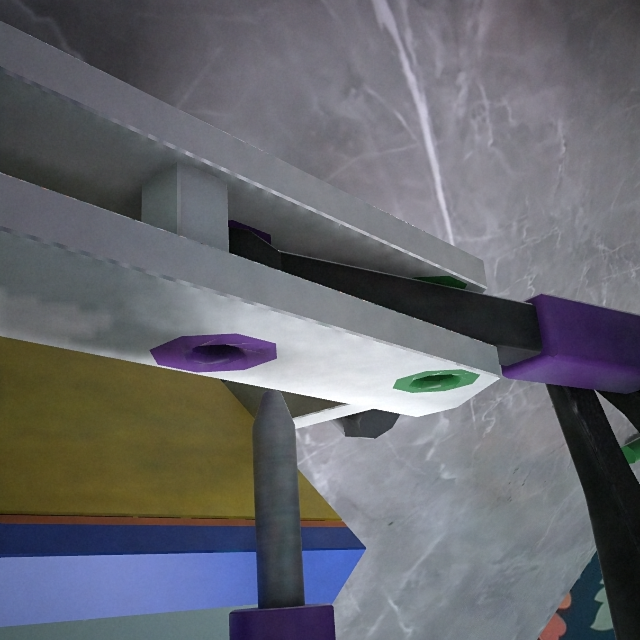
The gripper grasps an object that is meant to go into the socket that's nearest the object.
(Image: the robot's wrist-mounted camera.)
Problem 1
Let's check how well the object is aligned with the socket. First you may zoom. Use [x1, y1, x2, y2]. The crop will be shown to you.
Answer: [40, 260, 390, 610]
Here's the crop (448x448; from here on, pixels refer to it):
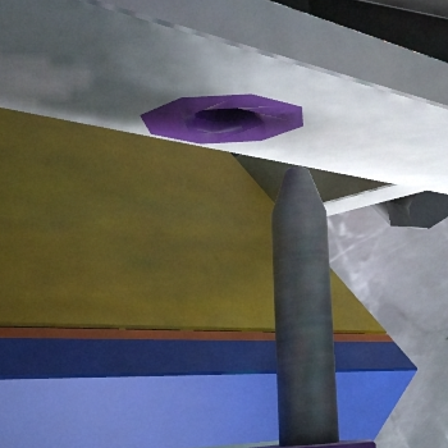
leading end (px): [296, 168]
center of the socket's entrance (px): [224, 120]
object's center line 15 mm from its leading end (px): [303, 308]
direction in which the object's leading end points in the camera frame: [-0.06, -0.94, 0.33]
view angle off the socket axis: 73 degrees
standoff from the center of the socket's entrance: 5 mm
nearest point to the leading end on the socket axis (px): [225, 167]
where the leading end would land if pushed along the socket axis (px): [294, 123]

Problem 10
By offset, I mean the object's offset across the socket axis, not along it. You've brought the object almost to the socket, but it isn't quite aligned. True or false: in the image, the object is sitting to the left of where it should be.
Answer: False

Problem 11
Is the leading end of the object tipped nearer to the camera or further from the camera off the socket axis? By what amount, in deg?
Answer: nearer, 1 degree

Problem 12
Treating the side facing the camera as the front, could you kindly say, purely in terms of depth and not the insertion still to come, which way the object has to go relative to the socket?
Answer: Toward the front
